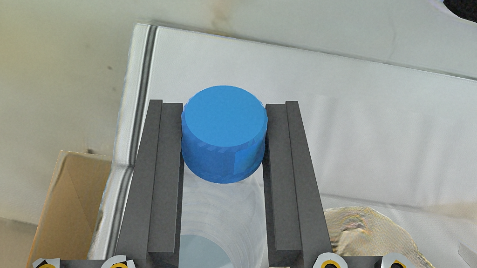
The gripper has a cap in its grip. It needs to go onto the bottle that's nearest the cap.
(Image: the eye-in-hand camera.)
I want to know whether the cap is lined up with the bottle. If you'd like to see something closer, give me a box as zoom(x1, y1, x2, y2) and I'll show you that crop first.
zoom(150, 100, 310, 260)
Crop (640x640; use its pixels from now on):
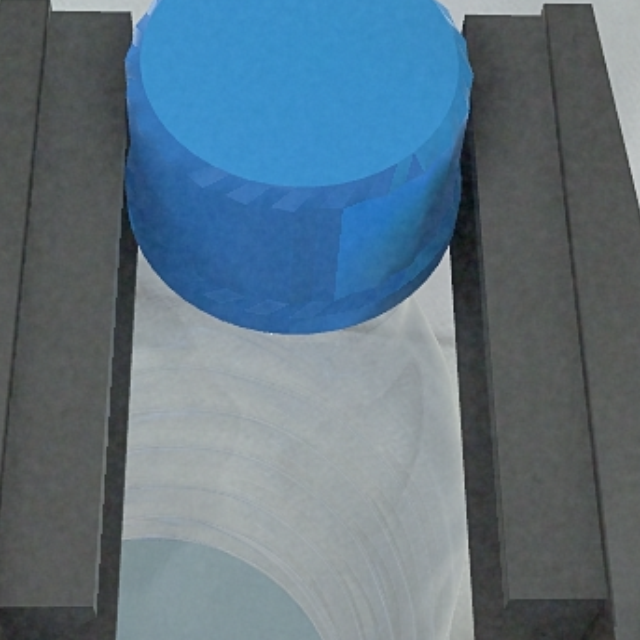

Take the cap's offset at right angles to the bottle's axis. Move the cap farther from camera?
Yes

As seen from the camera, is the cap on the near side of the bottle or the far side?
near

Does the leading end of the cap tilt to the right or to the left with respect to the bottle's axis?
Right

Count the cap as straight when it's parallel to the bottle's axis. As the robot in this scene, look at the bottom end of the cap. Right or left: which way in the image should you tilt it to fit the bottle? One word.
left
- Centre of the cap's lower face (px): [293, 190]
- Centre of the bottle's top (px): [302, 228]
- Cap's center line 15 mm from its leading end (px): [298, 97]
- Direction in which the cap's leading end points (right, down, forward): [-0.06, 0.59, 0.80]
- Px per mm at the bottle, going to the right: 9.6
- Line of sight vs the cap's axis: 34 degrees
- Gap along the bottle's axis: 9.1 mm
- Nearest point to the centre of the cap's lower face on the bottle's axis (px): [317, 180]
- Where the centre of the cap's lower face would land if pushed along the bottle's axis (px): [280, 238]
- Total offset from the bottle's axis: 2.8 mm
